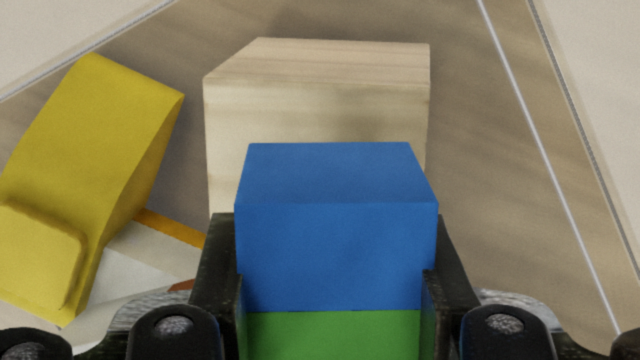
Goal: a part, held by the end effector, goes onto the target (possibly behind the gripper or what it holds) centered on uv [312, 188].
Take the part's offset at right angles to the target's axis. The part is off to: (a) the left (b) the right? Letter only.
b
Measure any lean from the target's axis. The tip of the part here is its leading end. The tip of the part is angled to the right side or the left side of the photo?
It is angled to the left side.
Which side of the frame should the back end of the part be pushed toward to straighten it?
Left
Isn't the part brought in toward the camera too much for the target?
No
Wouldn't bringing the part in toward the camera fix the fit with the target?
Yes
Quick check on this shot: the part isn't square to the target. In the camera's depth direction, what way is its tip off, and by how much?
Away from the camera, 4°
